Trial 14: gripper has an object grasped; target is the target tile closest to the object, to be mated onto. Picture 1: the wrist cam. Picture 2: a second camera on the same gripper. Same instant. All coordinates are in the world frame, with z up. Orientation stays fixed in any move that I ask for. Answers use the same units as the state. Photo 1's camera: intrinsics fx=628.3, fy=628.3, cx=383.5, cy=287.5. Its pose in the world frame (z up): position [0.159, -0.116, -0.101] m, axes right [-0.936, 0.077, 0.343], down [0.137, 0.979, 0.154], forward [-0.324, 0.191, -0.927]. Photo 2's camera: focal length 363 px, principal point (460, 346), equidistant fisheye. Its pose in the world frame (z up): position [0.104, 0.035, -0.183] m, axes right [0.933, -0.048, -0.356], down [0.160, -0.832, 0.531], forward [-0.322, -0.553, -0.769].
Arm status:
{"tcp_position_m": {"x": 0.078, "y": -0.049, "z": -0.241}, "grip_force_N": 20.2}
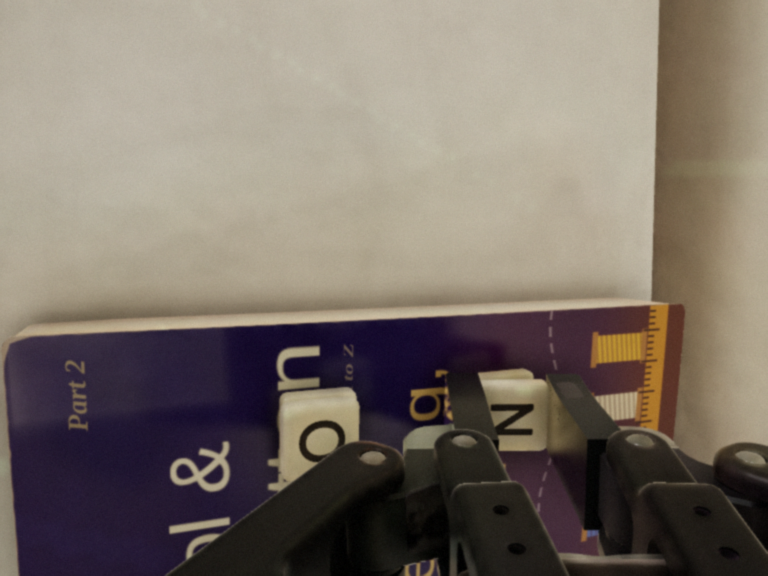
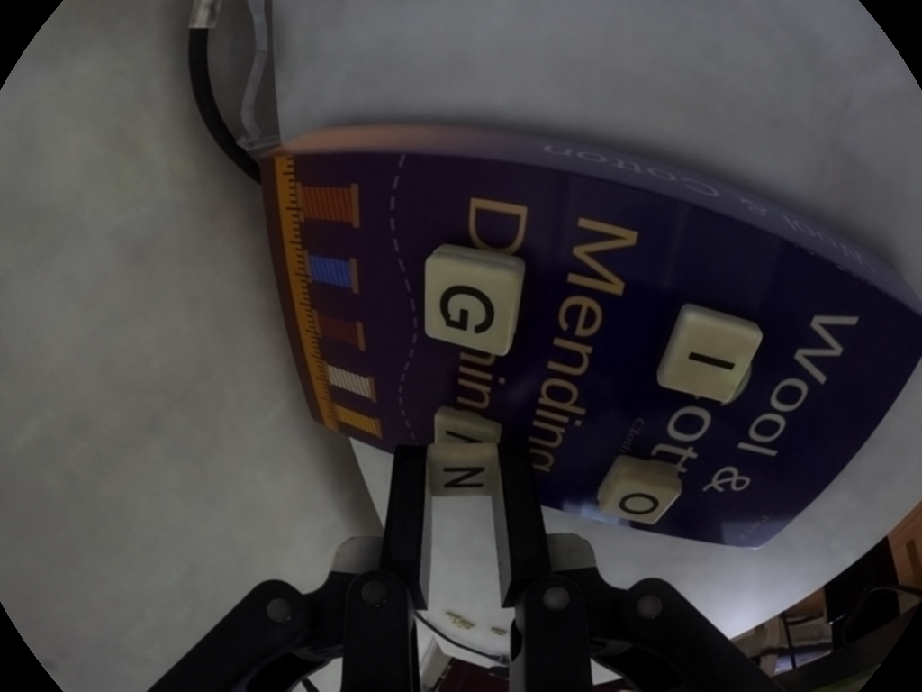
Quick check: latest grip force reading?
20.2 N
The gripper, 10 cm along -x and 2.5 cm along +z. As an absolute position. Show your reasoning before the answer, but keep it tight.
Now at {"x": 0.078, "y": -0.049, "z": -0.241}
Move by {"x": -0.100, "y": 0.000, "z": 0.025}
x: 0.078 - 0.100 = -0.022
y: -0.049 + 0.000 = -0.049
z: -0.241 + 0.025 = -0.216
So: {"x": -0.022, "y": -0.049, "z": -0.216}
